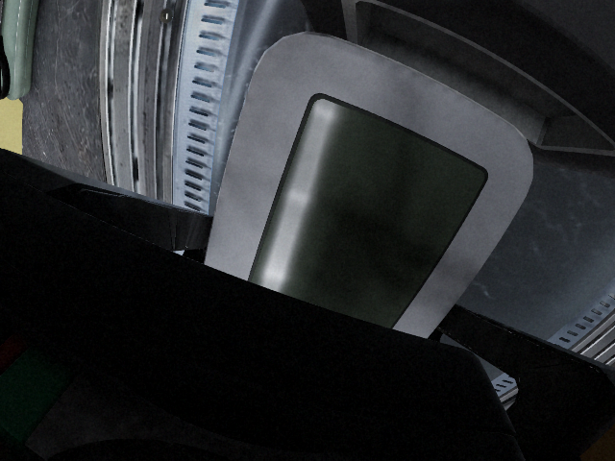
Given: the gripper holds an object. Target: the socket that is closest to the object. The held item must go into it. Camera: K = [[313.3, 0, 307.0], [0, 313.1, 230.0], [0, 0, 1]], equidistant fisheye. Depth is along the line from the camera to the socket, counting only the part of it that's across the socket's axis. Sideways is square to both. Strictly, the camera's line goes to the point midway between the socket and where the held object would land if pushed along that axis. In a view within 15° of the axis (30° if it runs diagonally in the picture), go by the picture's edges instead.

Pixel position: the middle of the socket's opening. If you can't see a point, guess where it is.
(478,86)
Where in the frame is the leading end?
(412,77)
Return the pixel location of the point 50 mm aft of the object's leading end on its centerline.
(346,224)
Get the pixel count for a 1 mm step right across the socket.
3.5
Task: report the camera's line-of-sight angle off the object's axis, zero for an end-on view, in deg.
84°
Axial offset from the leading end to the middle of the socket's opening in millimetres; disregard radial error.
6 mm
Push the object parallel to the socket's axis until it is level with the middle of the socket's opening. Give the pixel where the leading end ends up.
(419,59)
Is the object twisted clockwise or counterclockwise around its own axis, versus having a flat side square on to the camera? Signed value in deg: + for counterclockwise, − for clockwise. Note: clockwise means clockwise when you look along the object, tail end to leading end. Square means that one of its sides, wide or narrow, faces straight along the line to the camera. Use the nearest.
-11
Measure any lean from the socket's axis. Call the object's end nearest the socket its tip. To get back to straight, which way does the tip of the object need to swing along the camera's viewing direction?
Away from the camera
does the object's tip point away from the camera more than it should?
no
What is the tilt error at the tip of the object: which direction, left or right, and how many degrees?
Right, 3°
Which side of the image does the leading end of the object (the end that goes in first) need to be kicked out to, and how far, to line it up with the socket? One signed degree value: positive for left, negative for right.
3°
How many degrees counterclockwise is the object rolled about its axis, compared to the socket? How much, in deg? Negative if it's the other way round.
-7
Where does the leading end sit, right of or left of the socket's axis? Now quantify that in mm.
Left, 18 mm
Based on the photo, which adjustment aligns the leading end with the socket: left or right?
Right
